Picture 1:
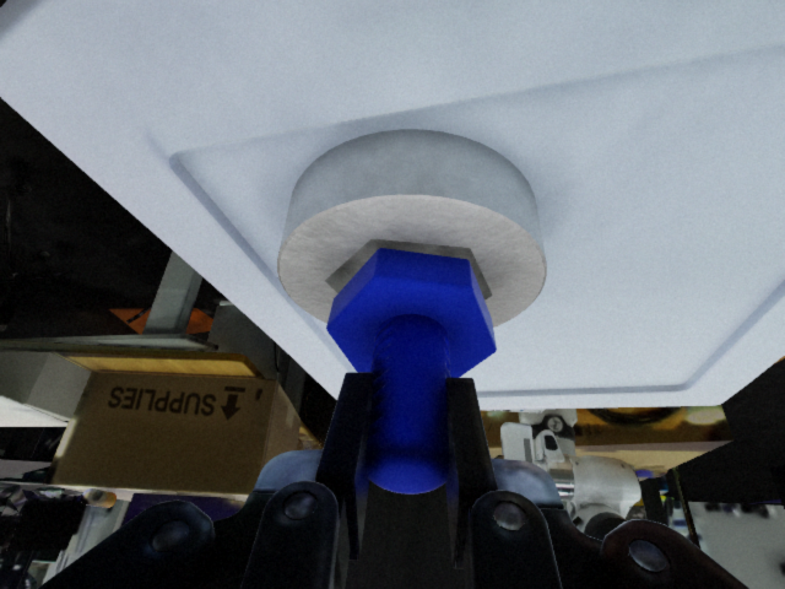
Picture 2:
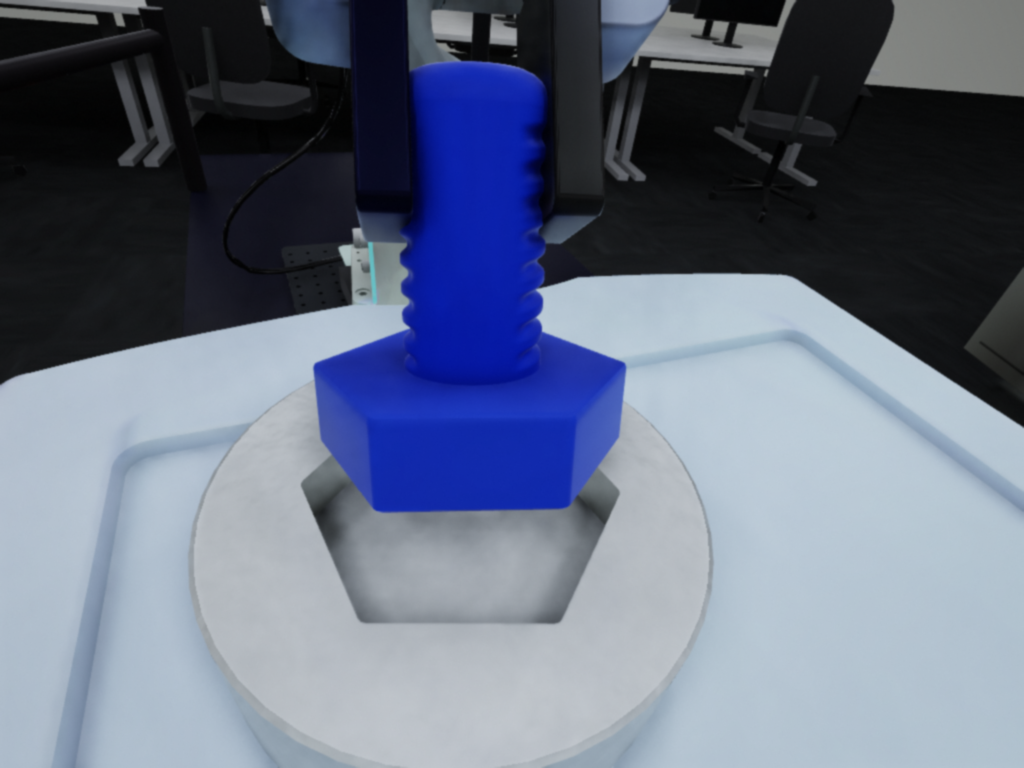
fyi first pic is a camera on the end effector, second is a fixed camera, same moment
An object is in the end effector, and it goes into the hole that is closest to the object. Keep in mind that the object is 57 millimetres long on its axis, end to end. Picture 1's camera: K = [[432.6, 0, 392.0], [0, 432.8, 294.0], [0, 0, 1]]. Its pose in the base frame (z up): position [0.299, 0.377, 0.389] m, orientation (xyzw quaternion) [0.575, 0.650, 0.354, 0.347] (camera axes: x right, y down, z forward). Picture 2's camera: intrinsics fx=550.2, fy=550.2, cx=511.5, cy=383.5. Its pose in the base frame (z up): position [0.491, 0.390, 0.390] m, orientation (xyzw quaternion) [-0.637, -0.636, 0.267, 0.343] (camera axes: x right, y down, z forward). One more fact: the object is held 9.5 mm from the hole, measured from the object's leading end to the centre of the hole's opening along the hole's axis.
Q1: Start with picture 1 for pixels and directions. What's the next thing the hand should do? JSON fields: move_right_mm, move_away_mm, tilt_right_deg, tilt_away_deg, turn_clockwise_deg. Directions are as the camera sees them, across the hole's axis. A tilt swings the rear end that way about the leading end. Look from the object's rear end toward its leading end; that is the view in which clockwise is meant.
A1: {"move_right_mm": -1.3, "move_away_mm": 2.7, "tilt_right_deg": 1, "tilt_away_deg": 19, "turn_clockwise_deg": 0}

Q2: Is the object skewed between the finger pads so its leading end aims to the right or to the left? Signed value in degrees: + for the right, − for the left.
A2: 1.2

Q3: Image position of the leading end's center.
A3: x=412, y=309

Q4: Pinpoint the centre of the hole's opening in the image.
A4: x=409, y=288

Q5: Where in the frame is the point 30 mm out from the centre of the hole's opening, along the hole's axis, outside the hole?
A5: x=407, y=371

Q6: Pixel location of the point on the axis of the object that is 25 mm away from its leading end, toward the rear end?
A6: x=410, y=368

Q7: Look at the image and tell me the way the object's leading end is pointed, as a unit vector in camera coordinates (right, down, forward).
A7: [0.07, -0.65, 0.76]

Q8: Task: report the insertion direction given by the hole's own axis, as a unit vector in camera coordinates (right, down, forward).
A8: [0.04, -0.86, 0.51]

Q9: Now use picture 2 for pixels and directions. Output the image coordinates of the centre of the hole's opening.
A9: x=464, y=487

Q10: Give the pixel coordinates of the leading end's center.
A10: x=472, y=439

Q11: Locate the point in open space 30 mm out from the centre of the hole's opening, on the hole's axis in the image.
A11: x=473, y=353

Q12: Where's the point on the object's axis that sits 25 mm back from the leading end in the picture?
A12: x=472, y=297

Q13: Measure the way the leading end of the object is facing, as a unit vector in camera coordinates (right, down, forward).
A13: [-0.02, 0.94, 0.35]

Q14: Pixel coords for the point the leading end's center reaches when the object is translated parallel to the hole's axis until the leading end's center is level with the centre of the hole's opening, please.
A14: x=470, y=475

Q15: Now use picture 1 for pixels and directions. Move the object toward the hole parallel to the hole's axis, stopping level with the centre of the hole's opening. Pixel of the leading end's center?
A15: x=413, y=284
